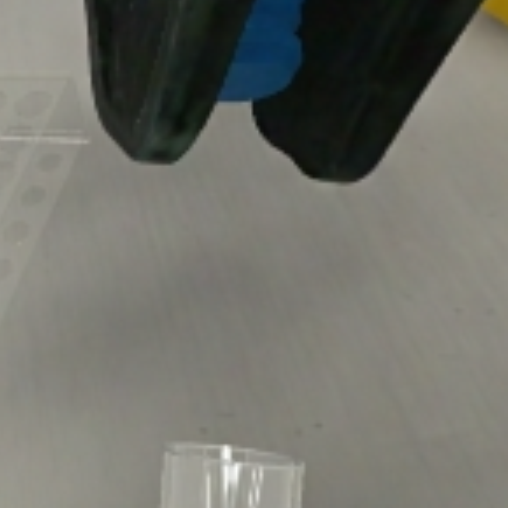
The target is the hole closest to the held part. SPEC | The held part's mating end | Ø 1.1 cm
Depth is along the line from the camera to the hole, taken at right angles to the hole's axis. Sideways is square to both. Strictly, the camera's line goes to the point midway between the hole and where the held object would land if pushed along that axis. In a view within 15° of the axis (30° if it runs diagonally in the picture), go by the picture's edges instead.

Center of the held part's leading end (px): (239, 83)
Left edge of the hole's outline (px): (167, 445)

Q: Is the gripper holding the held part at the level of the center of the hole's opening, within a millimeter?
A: No
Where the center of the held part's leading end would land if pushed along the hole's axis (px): (211, 448)

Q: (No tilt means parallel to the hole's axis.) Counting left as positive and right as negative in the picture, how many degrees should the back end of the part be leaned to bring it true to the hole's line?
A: -5°

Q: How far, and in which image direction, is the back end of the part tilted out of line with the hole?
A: 5° to the left

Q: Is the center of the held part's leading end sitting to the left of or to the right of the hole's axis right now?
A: Left

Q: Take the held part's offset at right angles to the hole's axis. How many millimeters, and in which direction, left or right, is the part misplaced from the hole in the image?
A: 1.8 mm, left

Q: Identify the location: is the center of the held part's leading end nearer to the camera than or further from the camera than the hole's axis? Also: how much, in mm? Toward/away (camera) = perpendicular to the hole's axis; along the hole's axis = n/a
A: Unclear from this view: probably between 6.0 mm nearer and 6.0 mm further. I'd look again from closer, or from another side.

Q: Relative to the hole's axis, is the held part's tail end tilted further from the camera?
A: Yes

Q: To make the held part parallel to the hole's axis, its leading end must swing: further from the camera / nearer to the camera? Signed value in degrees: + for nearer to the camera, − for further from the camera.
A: -8
